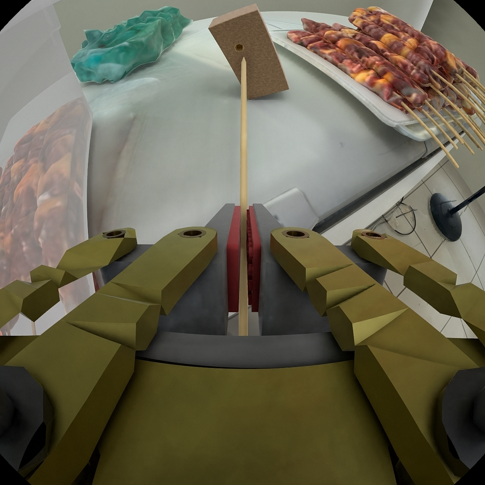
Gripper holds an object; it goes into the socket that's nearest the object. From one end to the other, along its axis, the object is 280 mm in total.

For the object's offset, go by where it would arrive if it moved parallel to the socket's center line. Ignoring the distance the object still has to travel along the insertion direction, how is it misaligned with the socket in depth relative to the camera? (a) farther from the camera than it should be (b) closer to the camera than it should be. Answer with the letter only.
a

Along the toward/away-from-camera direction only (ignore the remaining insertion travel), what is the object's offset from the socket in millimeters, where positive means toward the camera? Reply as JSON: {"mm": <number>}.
{"mm": -9}

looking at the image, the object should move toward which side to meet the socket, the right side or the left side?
the left side

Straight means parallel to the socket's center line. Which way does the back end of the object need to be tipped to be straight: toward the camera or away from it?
The back end needs to be tipped toward the camera.

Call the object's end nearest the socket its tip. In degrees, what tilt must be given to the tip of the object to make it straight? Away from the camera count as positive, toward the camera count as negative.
+4.2°

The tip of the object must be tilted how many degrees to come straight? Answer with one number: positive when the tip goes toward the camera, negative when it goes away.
-4.2°
